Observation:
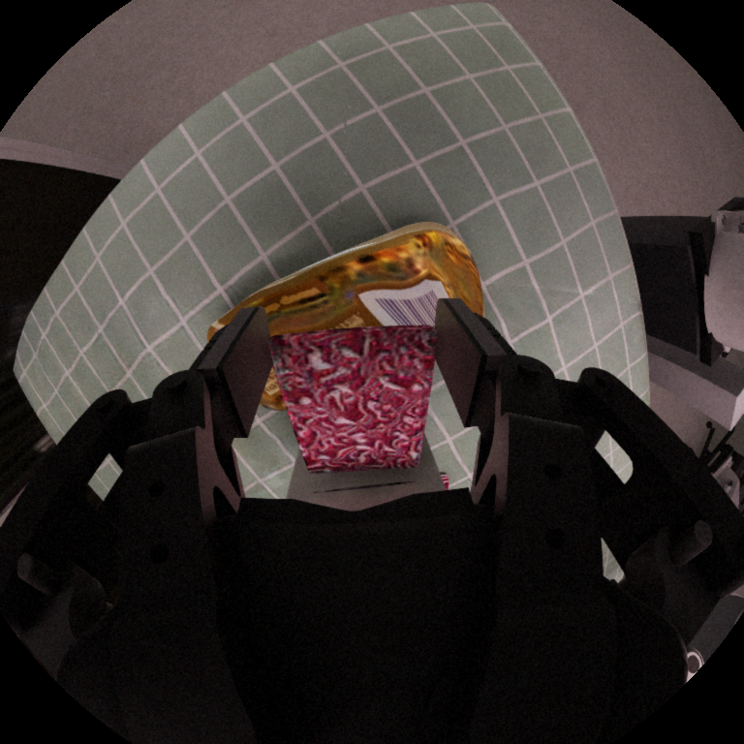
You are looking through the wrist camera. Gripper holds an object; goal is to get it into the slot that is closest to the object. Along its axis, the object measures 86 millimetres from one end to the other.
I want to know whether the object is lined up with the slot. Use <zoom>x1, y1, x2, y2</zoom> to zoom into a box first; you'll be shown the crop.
<zoom>200, 270, 530, 600</zoom>
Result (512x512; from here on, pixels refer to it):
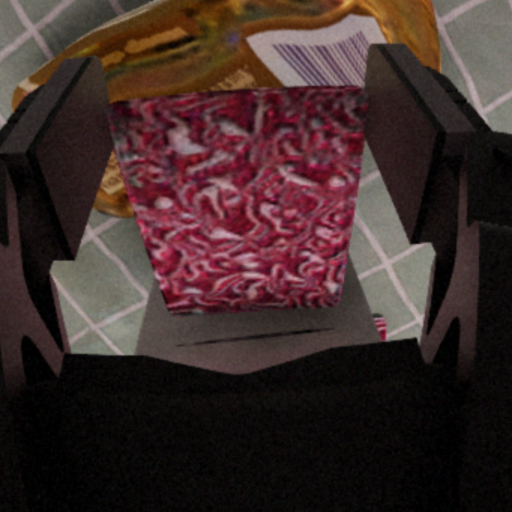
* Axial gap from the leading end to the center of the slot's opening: 11.3 mm
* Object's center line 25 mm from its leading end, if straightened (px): [244, 249]
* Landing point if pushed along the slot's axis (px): [258, 336]
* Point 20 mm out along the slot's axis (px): [250, 291]
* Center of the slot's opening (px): [257, 336]
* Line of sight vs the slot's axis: 47.9 degrees
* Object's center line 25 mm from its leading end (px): [250, 269]
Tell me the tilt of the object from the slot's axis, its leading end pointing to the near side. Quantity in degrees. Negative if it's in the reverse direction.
-20.7
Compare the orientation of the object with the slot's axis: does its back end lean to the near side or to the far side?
Near side
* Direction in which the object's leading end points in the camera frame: [0.03, 0.75, 0.66]
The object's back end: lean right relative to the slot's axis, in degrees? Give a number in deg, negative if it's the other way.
1.7
